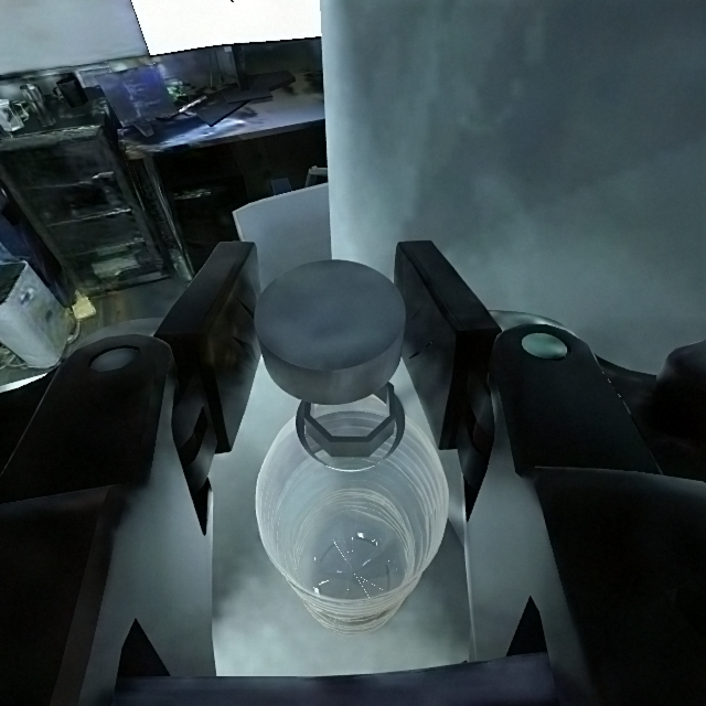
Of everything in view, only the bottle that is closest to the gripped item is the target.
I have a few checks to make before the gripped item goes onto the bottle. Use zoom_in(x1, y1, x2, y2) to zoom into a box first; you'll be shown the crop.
zoom_in(210, 260, 450, 500)
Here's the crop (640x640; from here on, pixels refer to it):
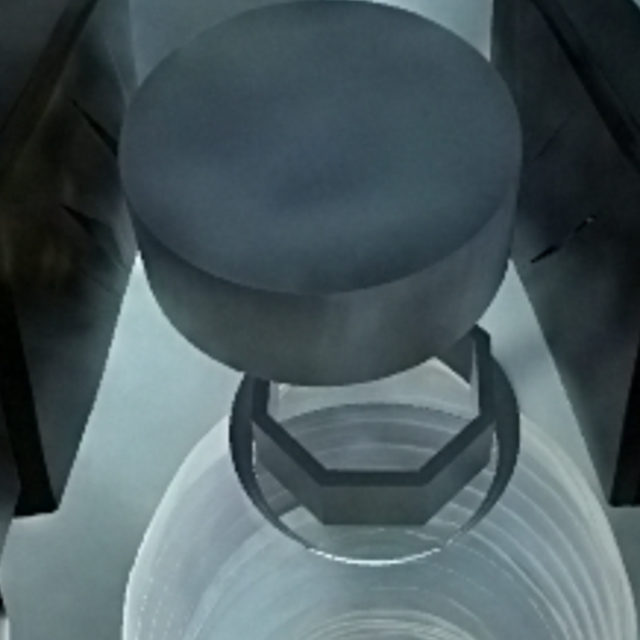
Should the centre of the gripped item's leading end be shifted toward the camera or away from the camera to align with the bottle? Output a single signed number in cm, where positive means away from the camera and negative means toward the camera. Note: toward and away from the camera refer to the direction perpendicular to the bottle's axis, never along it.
-0.17
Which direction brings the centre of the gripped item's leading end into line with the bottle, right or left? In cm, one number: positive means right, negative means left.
+0.32
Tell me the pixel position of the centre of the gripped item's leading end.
(327, 229)
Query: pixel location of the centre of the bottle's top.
(373, 376)
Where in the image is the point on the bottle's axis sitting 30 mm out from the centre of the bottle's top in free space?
(369, 136)
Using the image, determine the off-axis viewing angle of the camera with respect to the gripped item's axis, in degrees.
39 degrees
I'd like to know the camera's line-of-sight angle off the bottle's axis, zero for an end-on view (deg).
32 degrees
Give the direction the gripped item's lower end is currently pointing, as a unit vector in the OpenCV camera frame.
[0.01, 0.61, 0.79]
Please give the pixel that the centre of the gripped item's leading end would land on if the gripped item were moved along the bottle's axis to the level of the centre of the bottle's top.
(336, 361)
